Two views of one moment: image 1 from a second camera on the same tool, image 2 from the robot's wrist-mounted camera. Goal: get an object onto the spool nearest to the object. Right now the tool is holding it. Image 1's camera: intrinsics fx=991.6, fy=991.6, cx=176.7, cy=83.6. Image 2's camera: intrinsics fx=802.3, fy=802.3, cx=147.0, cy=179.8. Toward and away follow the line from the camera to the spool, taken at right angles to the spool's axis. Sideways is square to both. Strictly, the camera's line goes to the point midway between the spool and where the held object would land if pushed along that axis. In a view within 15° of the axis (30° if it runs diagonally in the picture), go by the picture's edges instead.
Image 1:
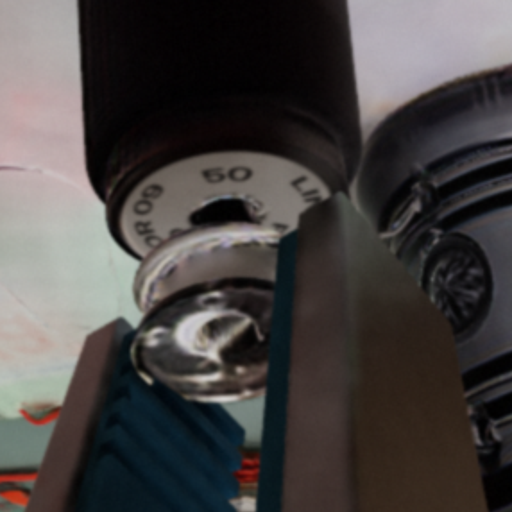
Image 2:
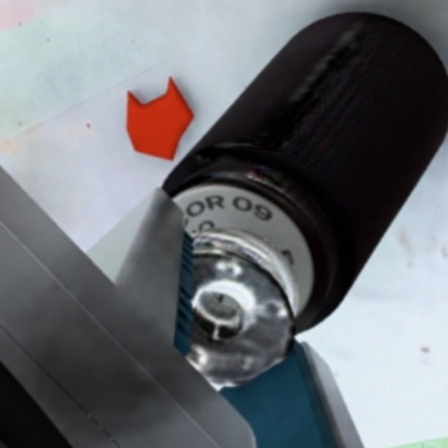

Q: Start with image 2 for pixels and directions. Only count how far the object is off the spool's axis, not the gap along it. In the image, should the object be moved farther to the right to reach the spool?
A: No
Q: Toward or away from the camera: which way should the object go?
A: Away from the camera
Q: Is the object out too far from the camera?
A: No
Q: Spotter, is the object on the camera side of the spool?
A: Yes
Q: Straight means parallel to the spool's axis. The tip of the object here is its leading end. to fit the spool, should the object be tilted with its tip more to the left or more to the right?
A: right
